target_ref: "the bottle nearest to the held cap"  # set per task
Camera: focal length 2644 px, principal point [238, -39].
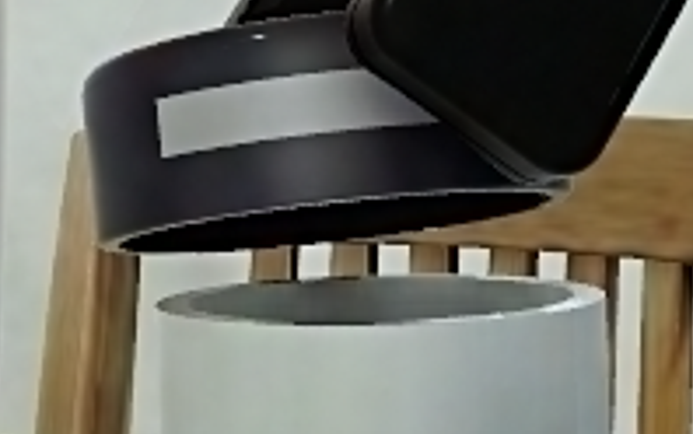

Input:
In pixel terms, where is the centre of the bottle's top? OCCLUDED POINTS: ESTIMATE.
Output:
[379, 297]

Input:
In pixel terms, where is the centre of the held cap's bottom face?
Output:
[334, 223]

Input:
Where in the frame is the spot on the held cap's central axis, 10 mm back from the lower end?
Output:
[321, 104]

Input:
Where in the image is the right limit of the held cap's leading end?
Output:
[573, 196]

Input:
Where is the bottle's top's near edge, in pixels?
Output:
[382, 324]

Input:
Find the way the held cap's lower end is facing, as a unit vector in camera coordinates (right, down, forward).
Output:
[0.11, 0.98, -0.19]

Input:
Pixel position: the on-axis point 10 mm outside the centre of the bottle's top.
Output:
[375, 172]

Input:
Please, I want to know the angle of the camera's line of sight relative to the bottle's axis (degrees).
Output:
83.7°

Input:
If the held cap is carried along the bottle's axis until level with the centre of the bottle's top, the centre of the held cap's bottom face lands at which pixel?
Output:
[336, 287]

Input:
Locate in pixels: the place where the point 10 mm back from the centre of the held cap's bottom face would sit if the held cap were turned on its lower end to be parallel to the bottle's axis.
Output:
[331, 103]

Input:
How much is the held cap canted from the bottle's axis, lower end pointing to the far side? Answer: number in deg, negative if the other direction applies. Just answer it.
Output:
-9.7

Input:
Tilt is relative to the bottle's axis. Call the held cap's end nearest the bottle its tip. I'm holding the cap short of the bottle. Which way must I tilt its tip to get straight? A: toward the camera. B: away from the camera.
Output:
B

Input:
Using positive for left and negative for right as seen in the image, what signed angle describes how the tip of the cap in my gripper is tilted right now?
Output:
-4.9°

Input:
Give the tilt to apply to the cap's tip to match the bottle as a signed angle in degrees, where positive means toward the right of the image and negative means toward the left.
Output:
-4.9°

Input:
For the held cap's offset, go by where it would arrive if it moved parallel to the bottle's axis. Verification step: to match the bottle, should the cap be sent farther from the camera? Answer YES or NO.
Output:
NO

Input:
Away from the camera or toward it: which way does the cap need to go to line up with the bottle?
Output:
toward

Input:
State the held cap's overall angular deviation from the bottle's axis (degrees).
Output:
10.8°
